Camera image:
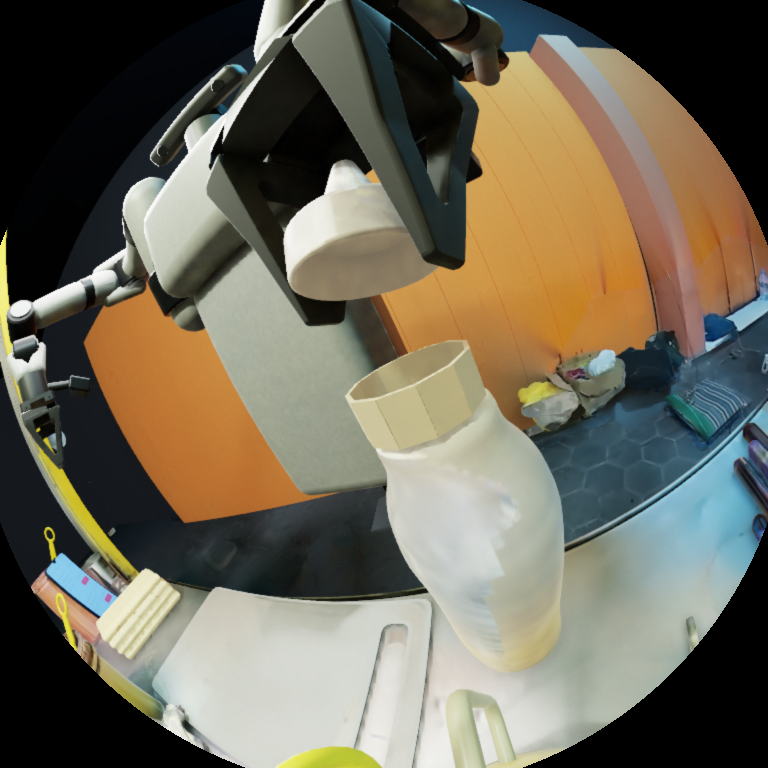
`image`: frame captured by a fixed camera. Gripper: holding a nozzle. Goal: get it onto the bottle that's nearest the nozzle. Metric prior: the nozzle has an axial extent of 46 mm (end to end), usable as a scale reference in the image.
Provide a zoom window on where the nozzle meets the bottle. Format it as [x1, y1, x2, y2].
[200, 130, 580, 510]
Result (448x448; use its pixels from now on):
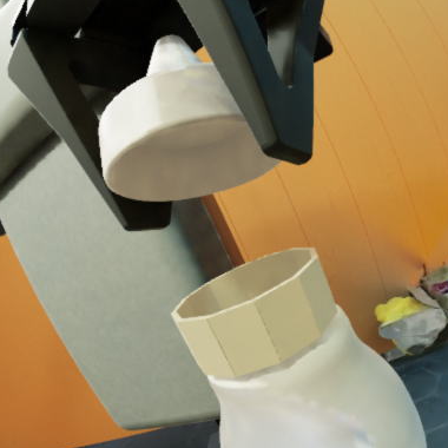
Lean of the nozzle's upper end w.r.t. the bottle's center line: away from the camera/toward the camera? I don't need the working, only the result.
away
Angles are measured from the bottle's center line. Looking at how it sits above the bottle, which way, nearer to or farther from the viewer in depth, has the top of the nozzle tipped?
Away from the viewer
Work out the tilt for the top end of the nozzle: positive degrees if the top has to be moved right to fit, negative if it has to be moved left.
-15°
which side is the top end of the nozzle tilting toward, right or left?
right
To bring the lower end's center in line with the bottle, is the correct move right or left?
left
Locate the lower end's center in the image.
[197, 171]
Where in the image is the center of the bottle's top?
[243, 280]
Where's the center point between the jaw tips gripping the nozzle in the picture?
[205, 200]
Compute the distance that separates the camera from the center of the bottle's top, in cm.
8.1 cm
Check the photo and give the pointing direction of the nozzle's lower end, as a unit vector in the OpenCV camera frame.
[0.16, 0.99, -0.02]
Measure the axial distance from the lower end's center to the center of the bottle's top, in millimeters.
28.2
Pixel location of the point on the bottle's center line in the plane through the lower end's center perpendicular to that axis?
[192, 174]
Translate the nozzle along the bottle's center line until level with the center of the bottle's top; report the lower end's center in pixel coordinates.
[248, 278]
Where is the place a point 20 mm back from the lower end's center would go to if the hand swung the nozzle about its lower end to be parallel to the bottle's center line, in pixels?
[162, 100]
